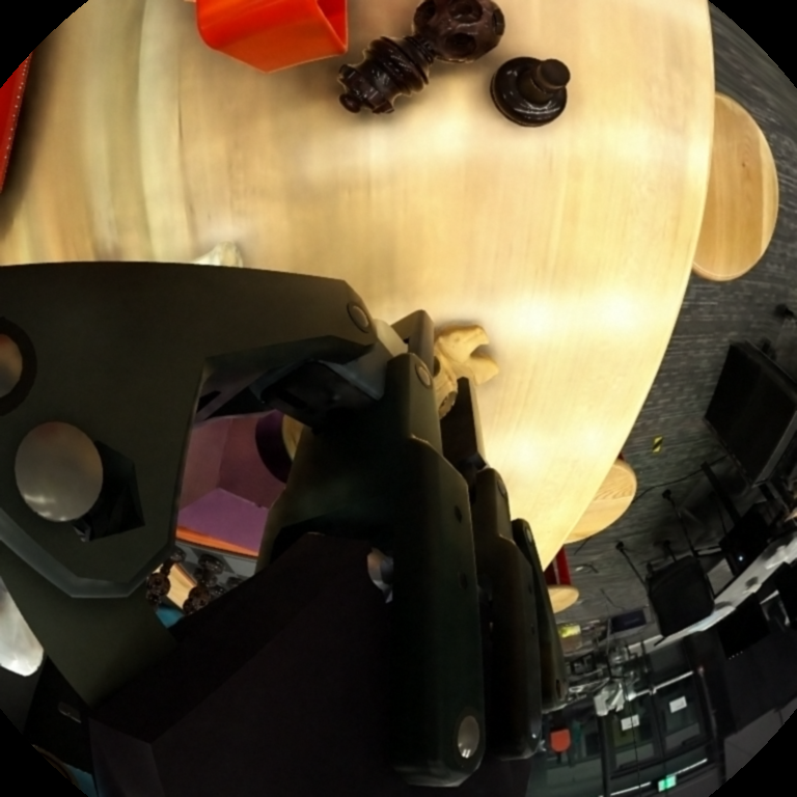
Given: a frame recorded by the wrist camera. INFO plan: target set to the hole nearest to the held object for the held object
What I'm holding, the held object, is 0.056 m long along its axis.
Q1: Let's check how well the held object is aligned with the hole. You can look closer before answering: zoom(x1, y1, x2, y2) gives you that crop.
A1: zoom(190, 270, 510, 590)
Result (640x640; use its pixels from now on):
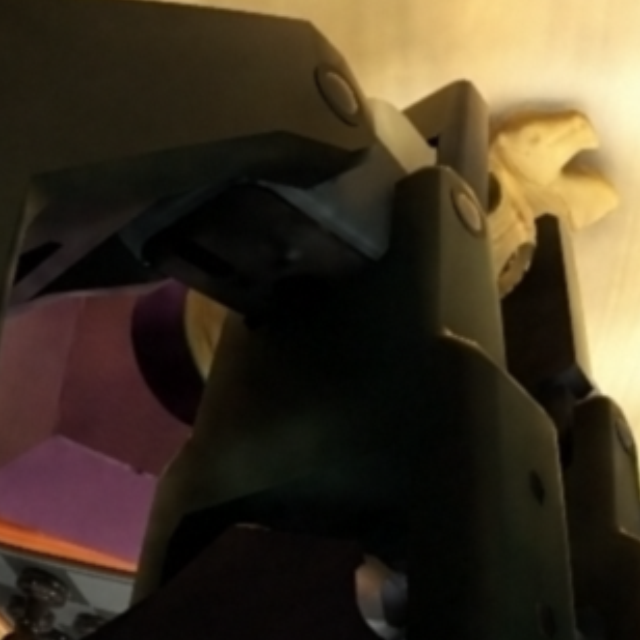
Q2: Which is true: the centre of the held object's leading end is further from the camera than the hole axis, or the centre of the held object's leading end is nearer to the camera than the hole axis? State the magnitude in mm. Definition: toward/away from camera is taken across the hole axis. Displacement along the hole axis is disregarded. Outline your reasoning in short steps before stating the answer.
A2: Leading end at (242, 351), hole at (201, 353)
Gap along the axis ≈ 13.9 mm
Pushed straight in, it lands at (194, 378)
Its miss has a component of 19.2 px nearer to the camera
Scale that way ≈ 3.41 px/mm
Offset = 19.2 / 3.41 = 5.6 mm
Final answer: 5.6 mm nearer
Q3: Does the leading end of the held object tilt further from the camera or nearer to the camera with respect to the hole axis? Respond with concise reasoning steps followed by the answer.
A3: Leading end at (242, 351)
50 mm back along its center line: (484, 214)
If it were straight, that would be at (480, 218)
The difference has a component of 6.8 px further from the camera
At about 1.82 px/mm, that's 6.8 / 1.82 = 3.7 mm
Its back end leans asin(3.7 / 50) = 4° that way, so its leading end points nearer to the camera
Final answer: Nearer
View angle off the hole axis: 49°
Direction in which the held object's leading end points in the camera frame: [-0.83, 0.47, 0.31]
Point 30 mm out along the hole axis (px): (313, 288)
